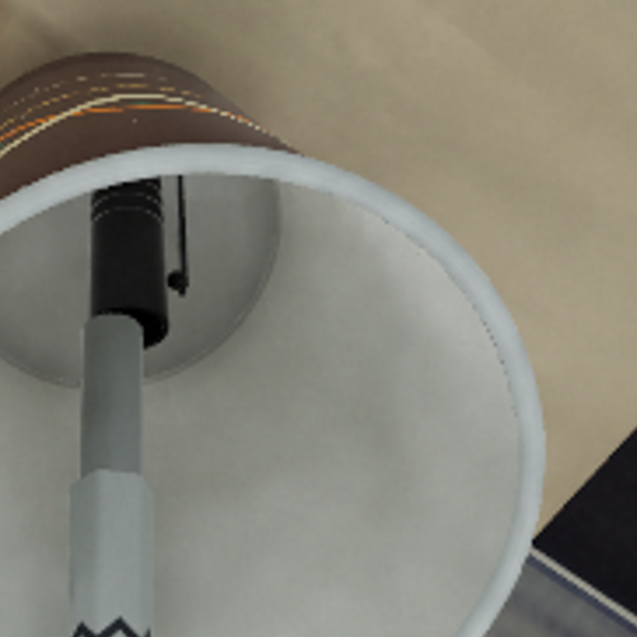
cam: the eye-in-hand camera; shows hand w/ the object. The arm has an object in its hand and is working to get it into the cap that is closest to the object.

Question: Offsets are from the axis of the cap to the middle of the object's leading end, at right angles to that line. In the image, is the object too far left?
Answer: Yes
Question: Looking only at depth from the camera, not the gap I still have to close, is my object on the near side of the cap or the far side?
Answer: It's on the near side.
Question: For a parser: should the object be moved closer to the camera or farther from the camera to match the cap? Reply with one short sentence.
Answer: It should be moved farther from the camera.
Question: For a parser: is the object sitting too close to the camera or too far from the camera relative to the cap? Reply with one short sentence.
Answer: It is too close to the camera.
